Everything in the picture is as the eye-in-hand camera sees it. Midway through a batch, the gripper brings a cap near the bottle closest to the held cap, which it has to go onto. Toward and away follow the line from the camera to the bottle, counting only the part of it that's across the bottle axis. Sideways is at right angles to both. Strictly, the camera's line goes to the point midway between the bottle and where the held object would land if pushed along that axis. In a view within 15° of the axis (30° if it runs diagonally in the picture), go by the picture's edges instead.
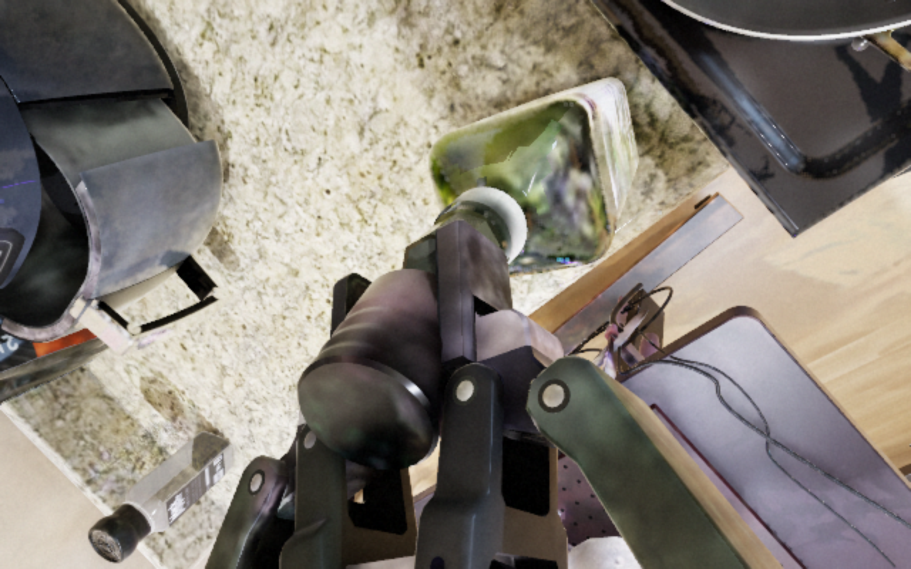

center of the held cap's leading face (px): (419, 322)
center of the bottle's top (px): (437, 273)
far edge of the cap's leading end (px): (386, 353)
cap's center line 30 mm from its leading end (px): (373, 404)
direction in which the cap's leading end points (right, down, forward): [0.27, -0.51, 0.82]
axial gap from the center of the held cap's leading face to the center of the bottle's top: 33.8 mm
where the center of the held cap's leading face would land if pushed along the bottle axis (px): (464, 274)
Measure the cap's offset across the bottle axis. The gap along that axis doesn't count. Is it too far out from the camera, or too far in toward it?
Too far in toward the camera, 6.4 mm.
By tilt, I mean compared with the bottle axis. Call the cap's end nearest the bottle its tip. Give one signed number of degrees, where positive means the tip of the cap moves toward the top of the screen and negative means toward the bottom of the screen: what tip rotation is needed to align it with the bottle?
-9.1
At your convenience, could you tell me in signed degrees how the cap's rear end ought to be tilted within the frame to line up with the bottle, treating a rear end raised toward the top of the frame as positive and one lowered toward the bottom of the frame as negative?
+9.1°
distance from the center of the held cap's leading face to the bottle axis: 8.9 mm
